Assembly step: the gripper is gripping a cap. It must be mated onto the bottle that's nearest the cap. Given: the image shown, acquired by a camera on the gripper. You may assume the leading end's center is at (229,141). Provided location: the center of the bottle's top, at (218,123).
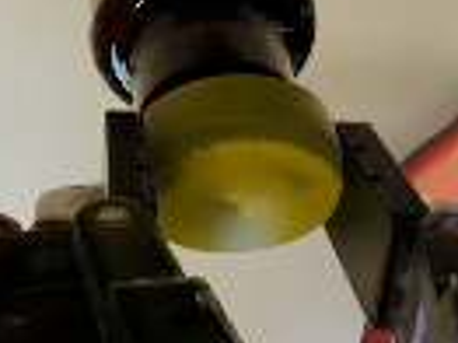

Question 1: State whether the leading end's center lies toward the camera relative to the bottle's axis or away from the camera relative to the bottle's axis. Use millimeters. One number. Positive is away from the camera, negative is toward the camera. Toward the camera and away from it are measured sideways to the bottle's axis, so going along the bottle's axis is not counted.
3
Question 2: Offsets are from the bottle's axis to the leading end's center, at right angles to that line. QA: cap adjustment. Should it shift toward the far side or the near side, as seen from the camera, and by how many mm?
Near side, 3 mm
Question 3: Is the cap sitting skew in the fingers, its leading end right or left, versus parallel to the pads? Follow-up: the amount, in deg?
Left, 1 degree
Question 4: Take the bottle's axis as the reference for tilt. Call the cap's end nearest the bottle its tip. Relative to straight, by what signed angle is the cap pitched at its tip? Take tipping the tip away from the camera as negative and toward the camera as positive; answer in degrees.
+7°
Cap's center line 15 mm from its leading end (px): (238,206)
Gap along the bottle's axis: 3 mm
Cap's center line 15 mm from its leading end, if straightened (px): (240,200)
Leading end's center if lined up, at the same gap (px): (220,132)
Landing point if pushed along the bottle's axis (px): (228,132)
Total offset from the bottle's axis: 3 mm
